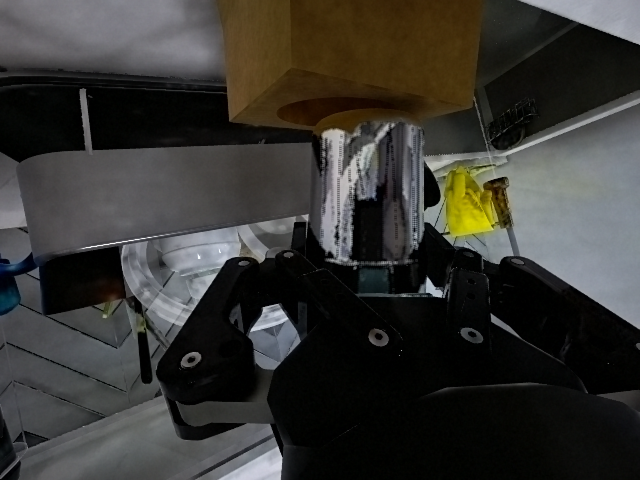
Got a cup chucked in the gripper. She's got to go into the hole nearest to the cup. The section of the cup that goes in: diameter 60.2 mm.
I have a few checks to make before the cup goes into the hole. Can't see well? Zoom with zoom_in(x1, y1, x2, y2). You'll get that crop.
zoom_in(210, 30, 580, 400)
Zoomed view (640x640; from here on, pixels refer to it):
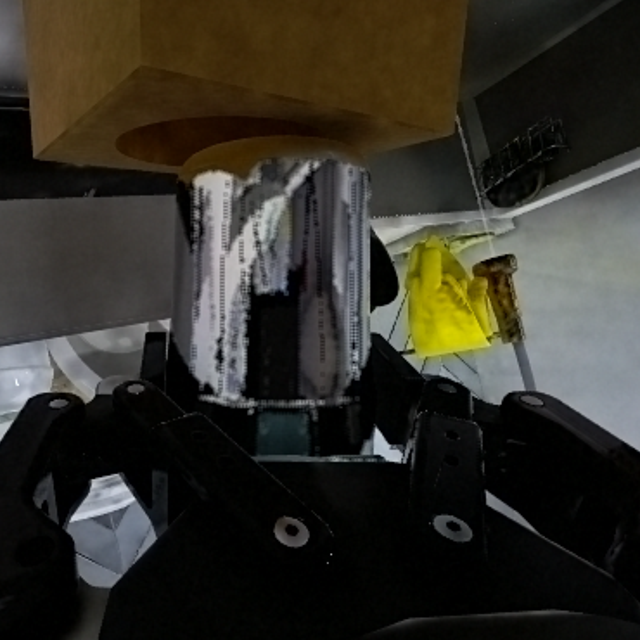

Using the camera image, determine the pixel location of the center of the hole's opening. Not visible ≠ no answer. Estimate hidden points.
(220, 147)

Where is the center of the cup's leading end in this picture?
(270, 162)

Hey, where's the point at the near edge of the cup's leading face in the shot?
(277, 132)

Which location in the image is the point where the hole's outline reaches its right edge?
(327, 144)

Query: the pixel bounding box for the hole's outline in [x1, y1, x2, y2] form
[115, 116, 328, 167]

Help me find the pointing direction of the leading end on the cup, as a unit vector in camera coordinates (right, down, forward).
[0.00, -0.99, -0.13]

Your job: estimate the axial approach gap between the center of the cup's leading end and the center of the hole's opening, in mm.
4.8 mm

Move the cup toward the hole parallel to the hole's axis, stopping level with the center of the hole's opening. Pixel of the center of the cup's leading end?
(271, 145)

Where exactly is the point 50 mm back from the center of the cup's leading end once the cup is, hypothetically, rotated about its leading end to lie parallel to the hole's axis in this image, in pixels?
(265, 324)

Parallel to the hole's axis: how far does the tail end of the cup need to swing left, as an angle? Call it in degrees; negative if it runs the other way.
0

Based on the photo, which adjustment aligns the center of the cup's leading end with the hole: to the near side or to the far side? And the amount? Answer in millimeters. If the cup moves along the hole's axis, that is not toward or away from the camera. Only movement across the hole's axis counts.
Hard to tell from this view: somewhere between 2.0 mm to the near side and 7.0 mm to the far side. A closer look or another angle would help.

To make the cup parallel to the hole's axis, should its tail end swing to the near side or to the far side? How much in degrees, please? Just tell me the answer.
far side, 4 deg

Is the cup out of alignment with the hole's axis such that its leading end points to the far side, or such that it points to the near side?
far side
